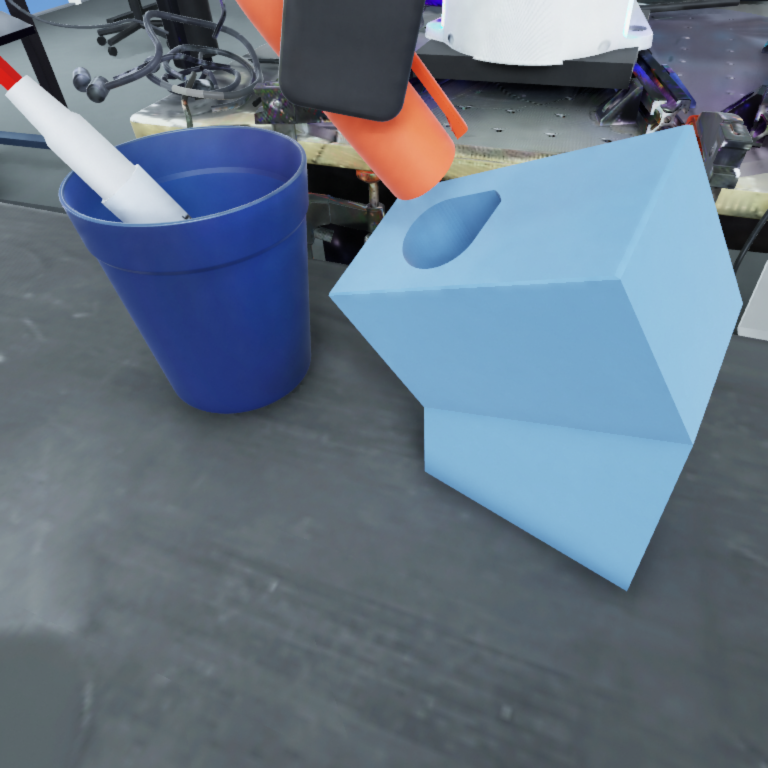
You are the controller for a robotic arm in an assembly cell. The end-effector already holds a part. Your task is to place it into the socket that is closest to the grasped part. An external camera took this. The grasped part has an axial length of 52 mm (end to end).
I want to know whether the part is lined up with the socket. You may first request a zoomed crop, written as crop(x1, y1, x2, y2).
crop(350, 40, 590, 280)
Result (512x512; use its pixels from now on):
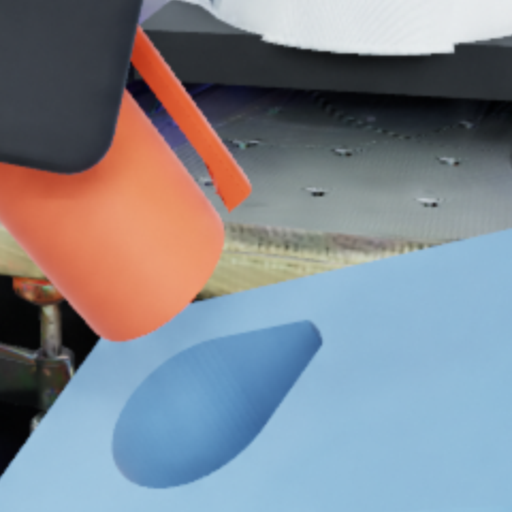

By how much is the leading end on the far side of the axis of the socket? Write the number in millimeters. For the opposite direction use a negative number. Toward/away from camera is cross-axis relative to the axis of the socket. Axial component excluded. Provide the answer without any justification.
1.9

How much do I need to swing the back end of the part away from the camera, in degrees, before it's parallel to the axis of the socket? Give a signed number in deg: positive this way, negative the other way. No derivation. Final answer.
0.6

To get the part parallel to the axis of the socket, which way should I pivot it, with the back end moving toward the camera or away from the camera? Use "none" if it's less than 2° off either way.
none

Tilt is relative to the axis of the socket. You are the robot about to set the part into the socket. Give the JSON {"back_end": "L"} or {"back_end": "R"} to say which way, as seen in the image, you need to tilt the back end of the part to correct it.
{"back_end": "R"}

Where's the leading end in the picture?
(163, 268)

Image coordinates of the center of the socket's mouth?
(201, 403)

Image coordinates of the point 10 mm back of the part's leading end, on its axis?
(101, 190)

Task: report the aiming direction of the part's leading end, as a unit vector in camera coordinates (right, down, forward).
[0.64, 0.54, 0.55]

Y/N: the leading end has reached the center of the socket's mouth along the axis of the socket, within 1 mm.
no

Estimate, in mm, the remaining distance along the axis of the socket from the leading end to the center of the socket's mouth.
13.9 mm

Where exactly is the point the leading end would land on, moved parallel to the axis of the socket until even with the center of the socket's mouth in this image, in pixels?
(228, 375)
